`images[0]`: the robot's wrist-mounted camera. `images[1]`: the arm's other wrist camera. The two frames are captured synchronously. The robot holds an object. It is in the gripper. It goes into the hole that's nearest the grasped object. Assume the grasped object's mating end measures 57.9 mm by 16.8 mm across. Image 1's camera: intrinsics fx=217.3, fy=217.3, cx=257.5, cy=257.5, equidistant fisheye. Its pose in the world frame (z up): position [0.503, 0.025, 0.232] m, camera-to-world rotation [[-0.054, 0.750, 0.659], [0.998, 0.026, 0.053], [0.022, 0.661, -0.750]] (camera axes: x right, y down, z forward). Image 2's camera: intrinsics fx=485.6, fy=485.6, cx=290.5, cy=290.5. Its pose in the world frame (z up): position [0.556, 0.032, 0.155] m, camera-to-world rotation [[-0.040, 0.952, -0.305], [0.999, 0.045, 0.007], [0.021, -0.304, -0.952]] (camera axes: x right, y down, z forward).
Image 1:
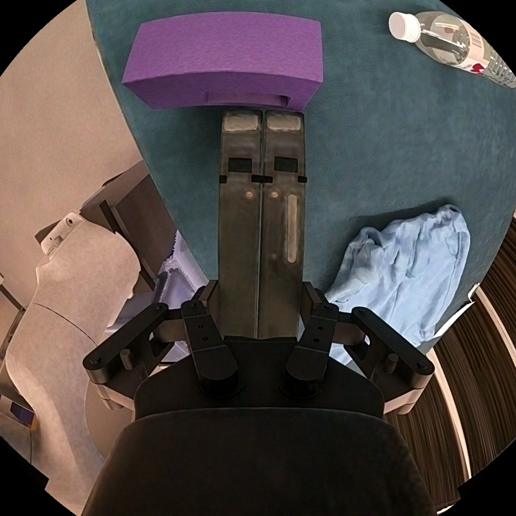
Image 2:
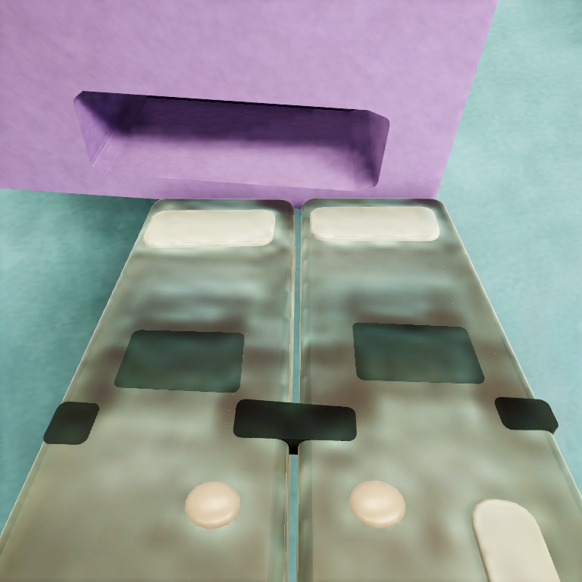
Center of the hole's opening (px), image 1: (245, 97)
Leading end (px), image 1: (263, 113)
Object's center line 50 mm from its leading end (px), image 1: (261, 176)
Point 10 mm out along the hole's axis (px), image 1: (244, 110)
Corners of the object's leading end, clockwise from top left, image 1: (223, 108), (303, 111), (300, 120), (226, 117)
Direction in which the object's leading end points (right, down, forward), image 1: [0.03, -0.99, -0.15]
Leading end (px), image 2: (297, 226)
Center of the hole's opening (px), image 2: (232, 144)
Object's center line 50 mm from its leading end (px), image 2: (293, 433)
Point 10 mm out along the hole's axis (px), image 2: (225, 173)
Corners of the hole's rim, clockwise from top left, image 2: (69, 89), (392, 111), (376, 192), (93, 173)
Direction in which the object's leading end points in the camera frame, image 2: [0.02, -0.64, 0.77]
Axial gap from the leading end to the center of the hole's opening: 5 mm
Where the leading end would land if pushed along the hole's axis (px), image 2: (298, 211)
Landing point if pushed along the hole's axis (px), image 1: (264, 107)
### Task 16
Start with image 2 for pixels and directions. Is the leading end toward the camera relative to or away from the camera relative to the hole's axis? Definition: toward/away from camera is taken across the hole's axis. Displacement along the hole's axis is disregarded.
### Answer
Away
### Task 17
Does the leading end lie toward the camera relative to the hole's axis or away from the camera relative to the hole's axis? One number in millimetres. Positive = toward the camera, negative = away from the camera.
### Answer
-13
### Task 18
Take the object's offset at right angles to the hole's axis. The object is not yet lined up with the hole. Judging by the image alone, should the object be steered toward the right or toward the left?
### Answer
Toward the left
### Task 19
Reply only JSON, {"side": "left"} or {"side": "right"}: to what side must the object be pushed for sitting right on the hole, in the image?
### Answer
{"side": "left"}
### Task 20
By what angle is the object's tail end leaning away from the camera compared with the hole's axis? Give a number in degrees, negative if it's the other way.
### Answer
-7
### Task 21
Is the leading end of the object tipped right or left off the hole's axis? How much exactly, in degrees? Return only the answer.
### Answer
Left, 1°
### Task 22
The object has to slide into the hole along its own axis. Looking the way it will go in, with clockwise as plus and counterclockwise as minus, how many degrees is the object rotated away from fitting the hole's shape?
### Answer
-4°
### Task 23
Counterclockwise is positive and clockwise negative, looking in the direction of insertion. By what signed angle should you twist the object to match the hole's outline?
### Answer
-4°
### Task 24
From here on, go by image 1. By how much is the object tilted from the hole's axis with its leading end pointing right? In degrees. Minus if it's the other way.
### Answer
-2
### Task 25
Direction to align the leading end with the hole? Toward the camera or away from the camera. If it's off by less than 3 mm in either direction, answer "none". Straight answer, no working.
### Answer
Toward
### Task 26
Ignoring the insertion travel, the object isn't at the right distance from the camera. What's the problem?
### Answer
It's too far from the camera.
